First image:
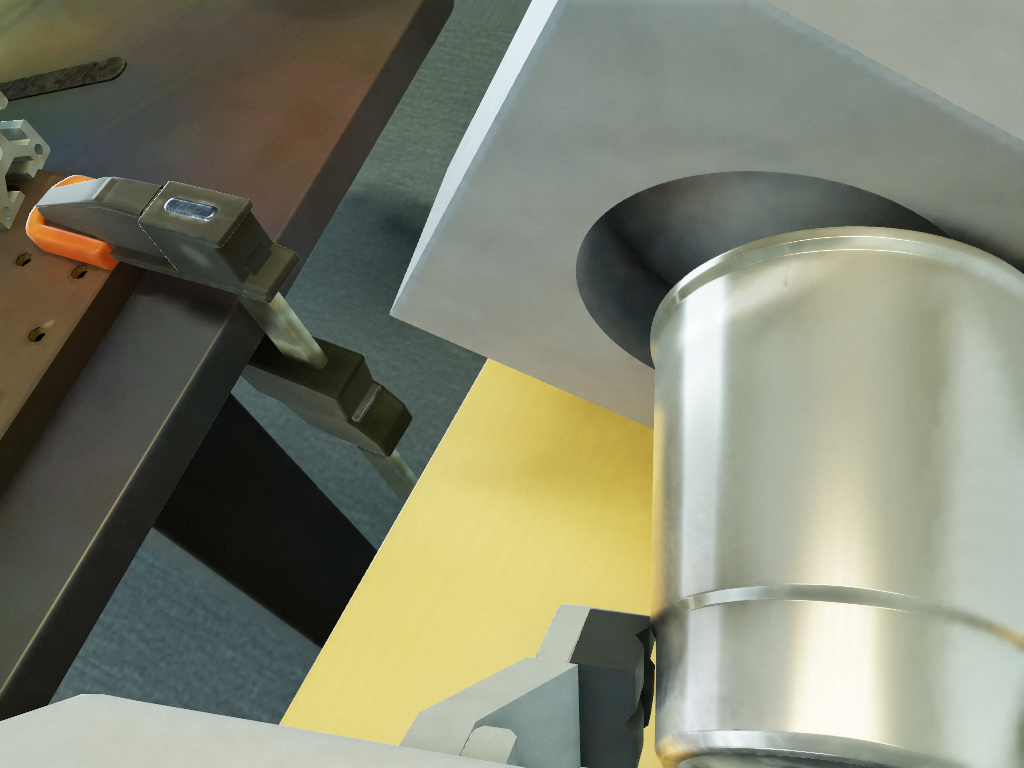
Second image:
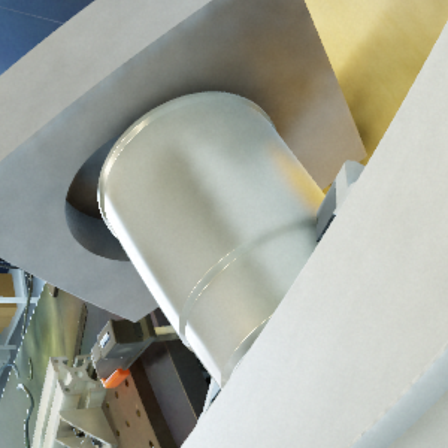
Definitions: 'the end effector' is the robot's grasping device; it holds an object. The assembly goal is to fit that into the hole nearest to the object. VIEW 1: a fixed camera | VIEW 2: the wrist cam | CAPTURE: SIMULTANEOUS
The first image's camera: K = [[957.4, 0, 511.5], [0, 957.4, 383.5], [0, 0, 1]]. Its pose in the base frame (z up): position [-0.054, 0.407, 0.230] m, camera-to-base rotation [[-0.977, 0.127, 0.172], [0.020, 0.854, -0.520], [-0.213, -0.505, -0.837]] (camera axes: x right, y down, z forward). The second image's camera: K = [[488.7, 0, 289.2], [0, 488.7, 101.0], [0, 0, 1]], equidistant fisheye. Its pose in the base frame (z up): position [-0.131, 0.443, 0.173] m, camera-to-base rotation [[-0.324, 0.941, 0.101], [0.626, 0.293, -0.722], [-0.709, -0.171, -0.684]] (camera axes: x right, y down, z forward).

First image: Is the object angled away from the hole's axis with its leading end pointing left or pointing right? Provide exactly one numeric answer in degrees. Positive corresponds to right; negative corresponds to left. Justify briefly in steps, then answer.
Leading end at [840, 349]
50 mm back along its center line: [836, 637]
If it were straight, that would be at [800, 635]
The difference has a component of 35.8 px right
At about 7.32 px/mm, that's 35.8 / 7.32 = 4.9 mm
Its tail end leans asin(4.9 / 50) = 6° that way, so its leading end points left
Answer: -6
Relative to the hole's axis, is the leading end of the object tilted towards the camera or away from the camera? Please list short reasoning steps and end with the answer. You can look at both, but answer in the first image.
Leading end at [840, 349]
50 mm back along its center line: [836, 637]
If it were straight, that would be at [800, 635]
The difference has a component of 3.6 px towards the camera
At about 2.02 px/mm, that's 3.6 / 2.02 = 1.8 mm
Its tail end leans asin(1.8 / 50) = 2° that way, so its leading end points away from the camera
Answer: away
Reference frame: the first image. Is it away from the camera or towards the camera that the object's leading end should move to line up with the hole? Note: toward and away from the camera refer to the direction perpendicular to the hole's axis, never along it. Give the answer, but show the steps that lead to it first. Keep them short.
The first image: leading end at [840, 349], hole at [768, 308]
The second image: leading end at [192, 178], hole at [162, 197]
Let g be the gap along the axis, d the offset away from the first image's camera, and s the offset to the right in the first image
s ≈ 12.9 mm
In the first image it looks 5.0 mm out along the axis: 0.83 g + 0.56 d - 0.03 s = 5.0
In the second image it looks 11.5 mm across the axis (right is positive): 0.72 d + 0.69 s = 11.5
Solving: g = 4.1 mm, d = 3.6 mm
Answer: towards
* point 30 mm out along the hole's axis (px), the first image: [739, 463]
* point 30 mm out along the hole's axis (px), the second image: [197, 264]
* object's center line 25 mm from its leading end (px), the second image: [226, 227]
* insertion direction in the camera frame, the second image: [-0.50, -0.56, 0.66]
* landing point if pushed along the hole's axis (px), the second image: [188, 170]
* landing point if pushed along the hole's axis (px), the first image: [843, 330]
